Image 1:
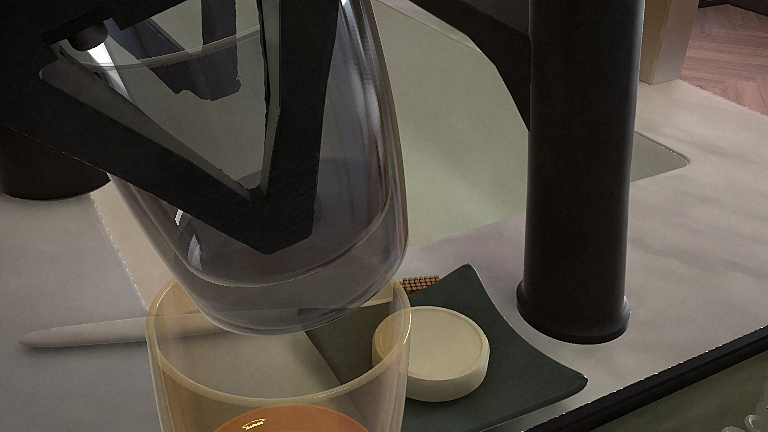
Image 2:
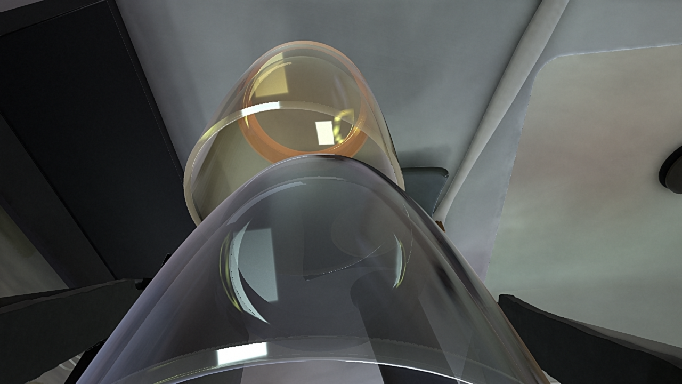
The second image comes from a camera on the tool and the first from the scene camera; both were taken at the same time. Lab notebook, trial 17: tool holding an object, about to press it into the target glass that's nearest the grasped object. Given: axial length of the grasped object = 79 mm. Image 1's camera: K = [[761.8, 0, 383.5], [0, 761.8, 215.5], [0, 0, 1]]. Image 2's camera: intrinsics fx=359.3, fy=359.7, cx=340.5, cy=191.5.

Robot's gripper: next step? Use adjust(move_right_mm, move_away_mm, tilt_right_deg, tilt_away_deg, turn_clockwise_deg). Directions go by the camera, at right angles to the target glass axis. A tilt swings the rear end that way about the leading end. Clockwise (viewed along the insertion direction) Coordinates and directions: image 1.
adjust(-6.0, -10.4, 15, 5, 0)

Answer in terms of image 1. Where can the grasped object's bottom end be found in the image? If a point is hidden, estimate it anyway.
(301, 257)

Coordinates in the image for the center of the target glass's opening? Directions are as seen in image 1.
(280, 309)

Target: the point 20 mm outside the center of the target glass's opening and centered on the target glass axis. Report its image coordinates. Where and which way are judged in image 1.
(278, 247)

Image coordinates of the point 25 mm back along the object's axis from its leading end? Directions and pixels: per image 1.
(274, 185)

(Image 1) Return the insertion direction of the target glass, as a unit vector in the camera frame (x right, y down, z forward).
[-0.04, 0.86, 0.51]

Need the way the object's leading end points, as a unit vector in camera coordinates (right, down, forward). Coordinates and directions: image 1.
[0.21, 0.78, 0.59]

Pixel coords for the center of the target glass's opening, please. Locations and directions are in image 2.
(296, 205)

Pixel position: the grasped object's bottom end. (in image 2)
(321, 245)

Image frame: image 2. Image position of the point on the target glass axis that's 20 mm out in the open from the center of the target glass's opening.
(291, 249)

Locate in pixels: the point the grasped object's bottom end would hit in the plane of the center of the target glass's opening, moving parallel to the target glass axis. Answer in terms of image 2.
(321, 224)

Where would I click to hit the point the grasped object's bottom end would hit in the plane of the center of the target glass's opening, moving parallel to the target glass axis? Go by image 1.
(301, 285)
